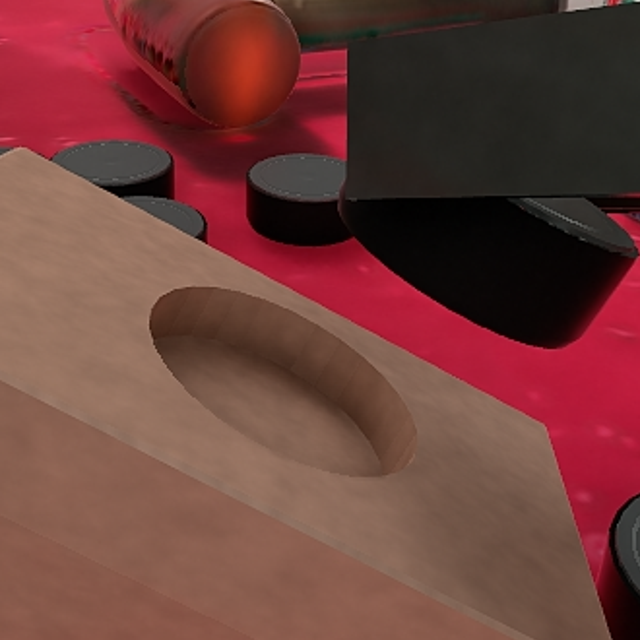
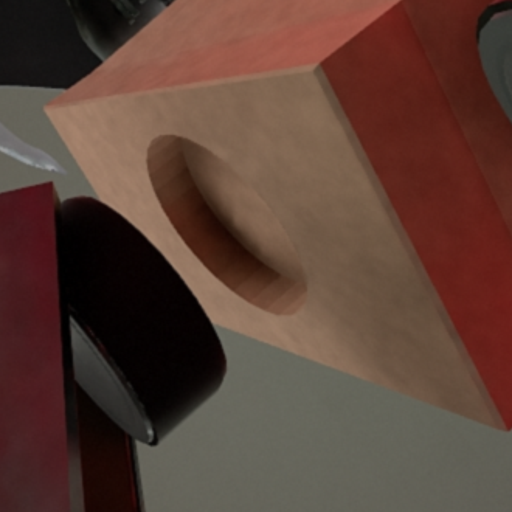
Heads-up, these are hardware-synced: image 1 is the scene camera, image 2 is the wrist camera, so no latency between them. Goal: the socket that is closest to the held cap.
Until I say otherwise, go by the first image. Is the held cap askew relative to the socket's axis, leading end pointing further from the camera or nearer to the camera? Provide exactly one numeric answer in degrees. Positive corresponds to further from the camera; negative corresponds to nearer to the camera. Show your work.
Leading end at [454, 268]
10 mm back along its center line: [497, 199]
If it were straight, that would be at [497, 200]
The difference has a component of 0.0 px nearer to the camera
At about 1.41 px/mm, that's 0.0 / 1.41 = 0.0 mm
Its back end leans asin(0.0 / 10) = 0° that way
So: 0

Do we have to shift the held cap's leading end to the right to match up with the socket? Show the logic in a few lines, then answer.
Leading end at [454, 268], socket at [288, 372]
Gap along the axis ≈ 20.6 mm
Pushed straight in, it lands at [373, 397]
Its miss has a component of 85.3 px to the right
Scale that way ≈ 7.84 px/mm
Offset = 85.3 / 7.84 = 10.9 mm
So: No

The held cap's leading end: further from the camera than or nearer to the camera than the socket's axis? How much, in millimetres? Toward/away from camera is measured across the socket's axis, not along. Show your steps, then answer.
The first image: leading end at [454, 268], socket at [288, 372]
The second image: leading end at [145, 288], socket at [220, 227]
Let g be the gap along the axis, d the offset away from the first image's camera, and s the offset to the right in the first image
s ≈ 10.9 mm
In the first image it looks 21.4 mm out along the axis: 0.9 g + 0.43 d - 0.02 s = 21.4
In the second image it looks 0.0 mm across the axis (down is positive): -0.84 d + 0.55 s = 0.0
Solving: g = 20.6 mm, d = 7.1 mm
So: 7.1 mm further
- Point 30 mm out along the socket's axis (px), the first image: [409, 166]
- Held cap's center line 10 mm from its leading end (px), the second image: [92, 331]
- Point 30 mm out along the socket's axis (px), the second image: [83, 339]
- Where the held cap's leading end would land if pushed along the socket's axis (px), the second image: [246, 206]
